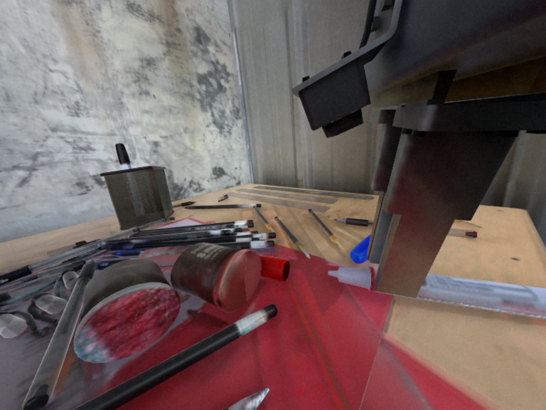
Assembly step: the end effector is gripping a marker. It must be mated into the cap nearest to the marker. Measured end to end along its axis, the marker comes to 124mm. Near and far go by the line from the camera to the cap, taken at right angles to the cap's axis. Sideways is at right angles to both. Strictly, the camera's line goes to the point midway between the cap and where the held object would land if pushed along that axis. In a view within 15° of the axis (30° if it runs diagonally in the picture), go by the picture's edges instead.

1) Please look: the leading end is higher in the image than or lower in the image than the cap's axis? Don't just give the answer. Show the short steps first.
Leading end at (328, 272), cap at (286, 270)
Gap along the axis ≈ 29.7 mm
Pushed straight in, it lands at (285, 264)
Its miss has a component of 5.9 px up in the image
Scale that way ≈ 1.44 px/mm
Offset = 5.9 / 1.44 = 4.1 mm
Final answer: higher
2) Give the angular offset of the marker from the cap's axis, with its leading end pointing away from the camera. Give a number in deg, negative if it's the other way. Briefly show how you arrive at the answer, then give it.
If it were straight, the marker would be seen about 82° from end-on
It's seen about 91° from end-on
Its tail end leans 91 - 82 = 9° away from the camera, so its leading end points towards the camera
Final answer: -9
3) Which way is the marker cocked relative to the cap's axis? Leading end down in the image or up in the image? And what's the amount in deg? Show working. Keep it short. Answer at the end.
Leading end at (328, 272)
50 mm back along its center line: (417, 286)
If it were straight, that would be at (423, 291)
The difference has a component of 4.7 px up in the image
At about 1.91 px/mm, that's 4.7 / 1.91 = 2.5 mm
Its tail end leans asin(2.5 / 50) = 3° that way, so its leading end points down in the image
Final answer: down, 3°
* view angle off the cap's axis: 71°
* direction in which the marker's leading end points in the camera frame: [-0.96, -0.05, 0.28]
